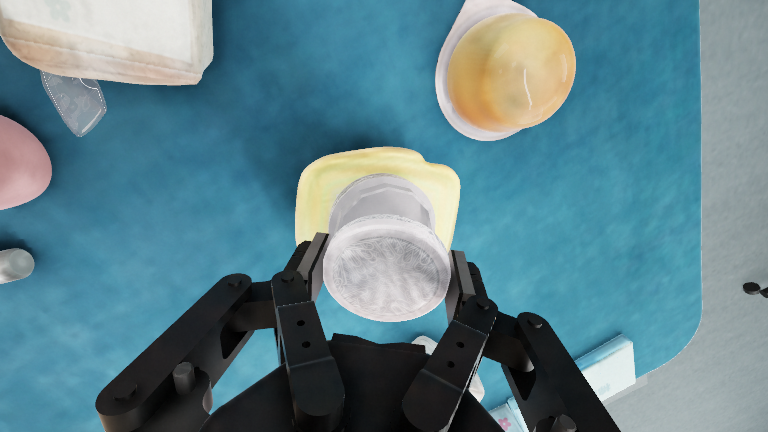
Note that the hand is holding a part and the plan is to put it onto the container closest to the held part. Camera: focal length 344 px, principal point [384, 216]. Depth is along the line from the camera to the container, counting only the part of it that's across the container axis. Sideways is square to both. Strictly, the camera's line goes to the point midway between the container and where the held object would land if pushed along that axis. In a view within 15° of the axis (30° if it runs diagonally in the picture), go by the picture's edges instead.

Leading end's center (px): [387, 266]
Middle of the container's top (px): [386, 236]
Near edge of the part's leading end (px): [362, 216]
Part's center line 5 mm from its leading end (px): [386, 272]
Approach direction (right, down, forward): [-0.20, -0.37, 0.91]
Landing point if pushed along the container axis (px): [380, 249]
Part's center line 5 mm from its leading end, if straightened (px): [389, 271]
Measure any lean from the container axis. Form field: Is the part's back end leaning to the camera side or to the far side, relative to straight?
The back end leans 4° to the far side.
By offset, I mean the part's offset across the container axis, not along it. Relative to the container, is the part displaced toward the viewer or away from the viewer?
Away from the viewer
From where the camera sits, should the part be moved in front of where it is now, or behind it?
in front
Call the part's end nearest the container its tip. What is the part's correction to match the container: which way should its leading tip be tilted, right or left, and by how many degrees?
Left, 19 degrees
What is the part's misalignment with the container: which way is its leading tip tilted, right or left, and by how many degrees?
Right, 19 degrees
